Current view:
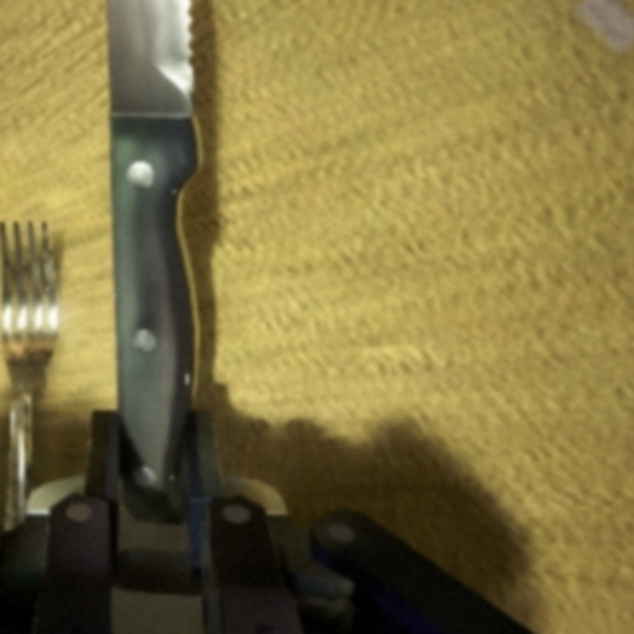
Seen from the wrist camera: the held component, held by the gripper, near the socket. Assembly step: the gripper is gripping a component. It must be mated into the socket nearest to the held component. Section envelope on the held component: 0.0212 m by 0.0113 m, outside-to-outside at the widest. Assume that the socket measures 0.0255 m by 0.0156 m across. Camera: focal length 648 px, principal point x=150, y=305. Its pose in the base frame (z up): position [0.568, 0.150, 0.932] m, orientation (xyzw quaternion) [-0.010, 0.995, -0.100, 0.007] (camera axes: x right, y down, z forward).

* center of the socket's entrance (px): x=161, y=571
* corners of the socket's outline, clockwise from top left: x=120, y=547, x=209, y=553, x=206, y=597, x=110, y=589
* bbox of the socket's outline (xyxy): [110, 547, 209, 597]
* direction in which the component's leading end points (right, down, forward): [0.01, 0.92, 0.39]
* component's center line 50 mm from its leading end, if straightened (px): x=156, y=351
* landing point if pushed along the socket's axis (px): x=163, y=552

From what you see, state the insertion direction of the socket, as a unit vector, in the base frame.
[-0.04, 0.83, -0.56]

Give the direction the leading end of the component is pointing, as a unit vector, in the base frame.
[-0.03, 0.82, -0.57]

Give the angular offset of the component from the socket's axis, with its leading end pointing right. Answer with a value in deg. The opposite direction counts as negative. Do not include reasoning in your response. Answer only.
-1

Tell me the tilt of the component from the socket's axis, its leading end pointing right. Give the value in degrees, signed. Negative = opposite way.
-1

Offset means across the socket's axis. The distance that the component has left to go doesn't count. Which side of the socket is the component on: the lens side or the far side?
the far side

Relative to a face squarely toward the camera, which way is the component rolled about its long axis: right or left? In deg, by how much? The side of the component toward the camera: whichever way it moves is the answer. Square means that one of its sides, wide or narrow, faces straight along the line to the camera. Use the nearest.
left, 9°

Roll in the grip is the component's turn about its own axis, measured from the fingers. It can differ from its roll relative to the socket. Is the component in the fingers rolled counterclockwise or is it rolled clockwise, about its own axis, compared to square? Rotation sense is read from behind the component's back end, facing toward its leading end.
clockwise
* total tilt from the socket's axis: 1°
